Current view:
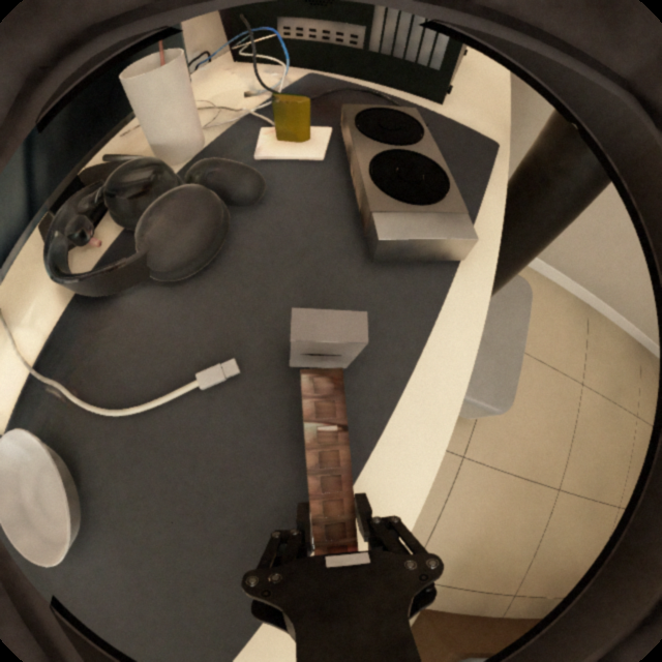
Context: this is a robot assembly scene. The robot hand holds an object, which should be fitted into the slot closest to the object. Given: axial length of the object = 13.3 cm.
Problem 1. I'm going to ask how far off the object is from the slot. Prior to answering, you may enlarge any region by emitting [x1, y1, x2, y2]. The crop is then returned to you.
[200, 320, 440, 560]
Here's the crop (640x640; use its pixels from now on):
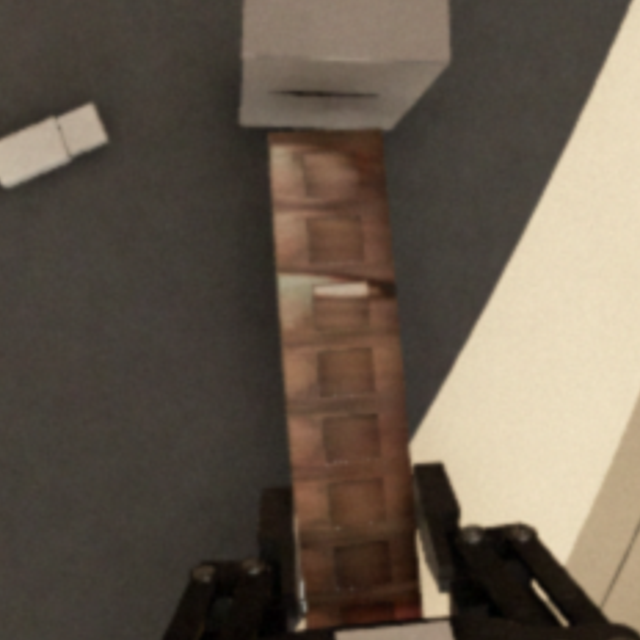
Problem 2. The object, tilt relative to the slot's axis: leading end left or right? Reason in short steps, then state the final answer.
Leading end at (324, 130)
50 mm back along its center line: (340, 336)
If it were straight, that would be at (323, 336)
The difference has a component of 16.7 px right
At about 4.28 px/mm, that's 16.7 / 4.28 = 3.9 mm
Its back end leans asin(3.9 / 50) = 4° that way, so its leading end points left
Answer: Left
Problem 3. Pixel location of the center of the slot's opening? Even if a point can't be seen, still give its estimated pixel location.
(324, 94)
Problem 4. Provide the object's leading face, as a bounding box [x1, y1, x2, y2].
[267, 127, 381, 133]
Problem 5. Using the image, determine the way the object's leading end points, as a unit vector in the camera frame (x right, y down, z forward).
[-0.08, -0.94, 0.34]
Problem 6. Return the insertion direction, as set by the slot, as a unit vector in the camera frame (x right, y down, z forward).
[0.00, -0.95, 0.32]
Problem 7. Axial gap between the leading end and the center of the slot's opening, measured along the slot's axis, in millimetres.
9.8 mm
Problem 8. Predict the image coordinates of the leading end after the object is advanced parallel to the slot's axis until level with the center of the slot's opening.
(325, 91)
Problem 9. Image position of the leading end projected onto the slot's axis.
(324, 132)
